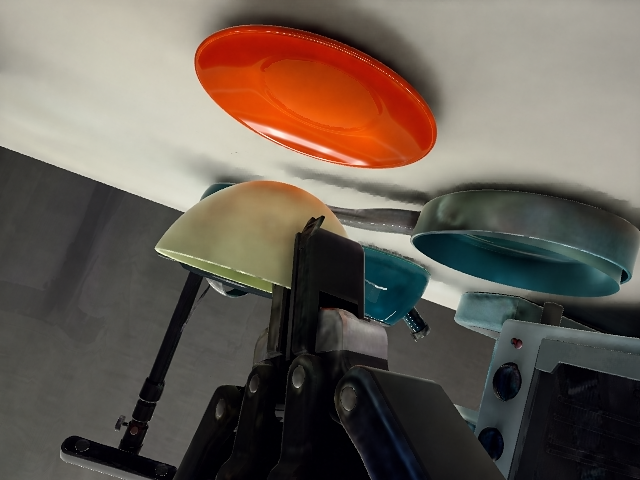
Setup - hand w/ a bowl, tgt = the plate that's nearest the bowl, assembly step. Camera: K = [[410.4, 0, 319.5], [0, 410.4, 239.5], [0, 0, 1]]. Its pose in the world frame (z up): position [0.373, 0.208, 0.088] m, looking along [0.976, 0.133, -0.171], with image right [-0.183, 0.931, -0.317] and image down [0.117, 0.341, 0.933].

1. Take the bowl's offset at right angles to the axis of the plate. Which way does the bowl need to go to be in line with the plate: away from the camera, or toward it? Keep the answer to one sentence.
It needs to go toward the camera.

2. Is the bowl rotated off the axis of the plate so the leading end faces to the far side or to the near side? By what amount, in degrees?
Far side, 1°

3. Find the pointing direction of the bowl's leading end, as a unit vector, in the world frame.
[0.02, -0.01, -1.00]

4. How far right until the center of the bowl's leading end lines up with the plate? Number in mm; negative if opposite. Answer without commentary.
-0.8

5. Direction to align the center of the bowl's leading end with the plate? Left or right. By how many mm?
Left, 0.8 mm

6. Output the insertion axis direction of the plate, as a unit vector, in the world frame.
[0.00, 0.00, -1.00]

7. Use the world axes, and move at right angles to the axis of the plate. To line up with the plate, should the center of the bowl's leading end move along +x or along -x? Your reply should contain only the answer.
-x

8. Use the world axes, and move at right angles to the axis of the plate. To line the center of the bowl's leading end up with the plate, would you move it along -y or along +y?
-y

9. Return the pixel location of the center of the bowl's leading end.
(292, 191)

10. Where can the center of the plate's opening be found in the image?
(317, 115)

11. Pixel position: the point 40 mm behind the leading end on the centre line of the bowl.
(260, 284)

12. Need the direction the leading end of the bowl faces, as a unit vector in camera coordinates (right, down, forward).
[0.30, -0.93, 0.19]

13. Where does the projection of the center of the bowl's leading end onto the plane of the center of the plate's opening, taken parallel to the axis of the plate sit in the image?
(317, 121)

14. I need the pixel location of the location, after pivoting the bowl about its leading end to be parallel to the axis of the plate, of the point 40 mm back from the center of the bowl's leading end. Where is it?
(259, 284)

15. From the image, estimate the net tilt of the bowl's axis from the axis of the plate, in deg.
2°
